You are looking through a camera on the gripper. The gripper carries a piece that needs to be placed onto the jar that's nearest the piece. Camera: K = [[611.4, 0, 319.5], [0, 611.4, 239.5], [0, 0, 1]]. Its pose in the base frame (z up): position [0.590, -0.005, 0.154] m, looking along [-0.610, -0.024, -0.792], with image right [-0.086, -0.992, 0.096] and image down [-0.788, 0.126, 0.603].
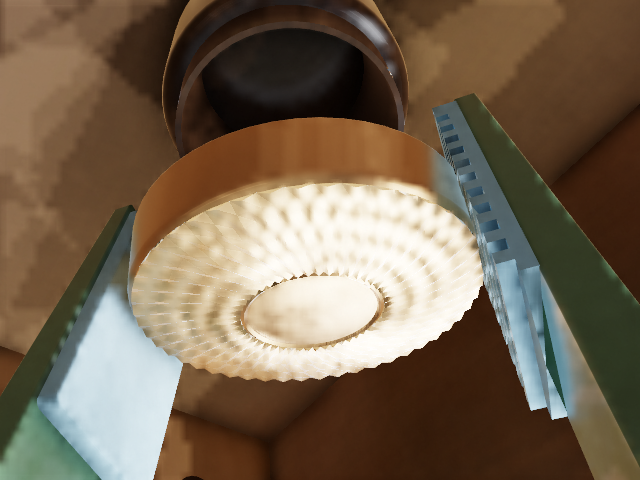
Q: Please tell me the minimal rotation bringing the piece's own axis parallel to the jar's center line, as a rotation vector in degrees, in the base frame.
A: [0, 15, 0]
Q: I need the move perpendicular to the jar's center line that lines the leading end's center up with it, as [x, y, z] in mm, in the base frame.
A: [3.4, -0.1, 0.0]
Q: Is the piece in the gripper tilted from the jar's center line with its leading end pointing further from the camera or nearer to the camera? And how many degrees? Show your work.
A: Leading end at (304, 243)
10 mm back along its center line: (310, 293)
If it were straight, that would be at (309, 283)
The difference has a component of 12.4 px further from the camera
At about 4.81 px/mm, that's 12.4 / 4.81 = 2.6 mm
Its tail end leans asin(2.6 / 10) = 15° that way, so its leading end points nearer to the camera
Final answer: nearer, 15°
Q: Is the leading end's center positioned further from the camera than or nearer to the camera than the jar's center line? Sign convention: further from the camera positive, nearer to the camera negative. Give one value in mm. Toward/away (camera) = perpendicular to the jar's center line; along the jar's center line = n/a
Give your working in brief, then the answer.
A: Leading end at (304, 243), jar at (291, 136)
Gap along the axis ≈ 31.4 mm
Pushed straight on, it lands at (292, 151)
Its miss has a component of 14.7 px further from the camera
Scale that way ≈ 4.34 px/mm
Offset = 14.7 / 4.34 = 3.4 mm
Final answer: 3.4
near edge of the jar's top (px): (277, 20)
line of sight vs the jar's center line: 28°
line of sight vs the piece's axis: 53°
